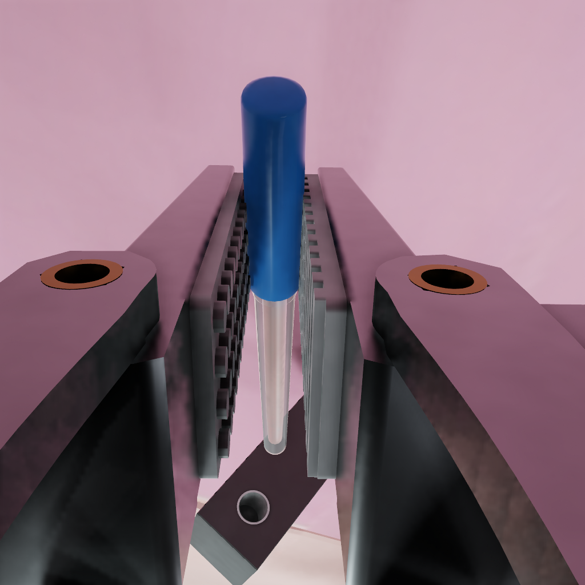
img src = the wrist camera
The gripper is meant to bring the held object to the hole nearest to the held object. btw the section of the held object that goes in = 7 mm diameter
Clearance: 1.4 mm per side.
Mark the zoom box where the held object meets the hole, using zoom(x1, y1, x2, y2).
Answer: zoom(180, 380, 370, 570)
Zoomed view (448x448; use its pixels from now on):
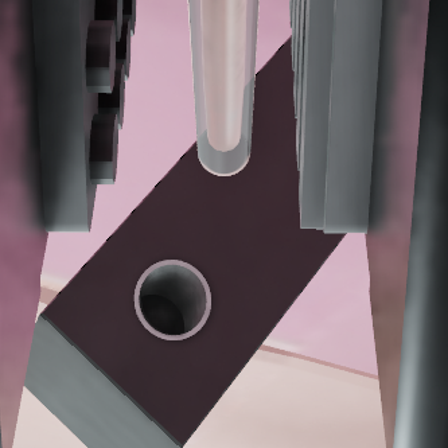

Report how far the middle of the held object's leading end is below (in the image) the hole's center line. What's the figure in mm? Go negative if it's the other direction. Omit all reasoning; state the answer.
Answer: -9.7

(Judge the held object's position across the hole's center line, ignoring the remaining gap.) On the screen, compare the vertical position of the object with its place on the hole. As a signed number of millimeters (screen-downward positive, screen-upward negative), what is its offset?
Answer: -9.7 mm

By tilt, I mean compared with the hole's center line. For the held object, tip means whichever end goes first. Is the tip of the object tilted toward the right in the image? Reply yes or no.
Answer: yes

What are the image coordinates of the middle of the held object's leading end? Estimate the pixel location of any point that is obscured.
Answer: (224, 153)

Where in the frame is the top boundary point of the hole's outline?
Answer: (174, 264)

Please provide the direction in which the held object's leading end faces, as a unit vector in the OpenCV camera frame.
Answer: [-0.02, 0.58, 0.81]

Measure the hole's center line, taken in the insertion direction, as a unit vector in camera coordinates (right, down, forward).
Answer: [-0.25, 0.56, 0.79]

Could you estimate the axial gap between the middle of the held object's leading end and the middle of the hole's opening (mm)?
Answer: 32.1 mm

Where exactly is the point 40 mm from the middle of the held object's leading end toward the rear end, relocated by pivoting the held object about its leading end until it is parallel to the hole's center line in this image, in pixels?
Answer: (309, 17)

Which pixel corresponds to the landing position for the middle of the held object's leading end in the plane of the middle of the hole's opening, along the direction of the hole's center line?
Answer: (175, 231)
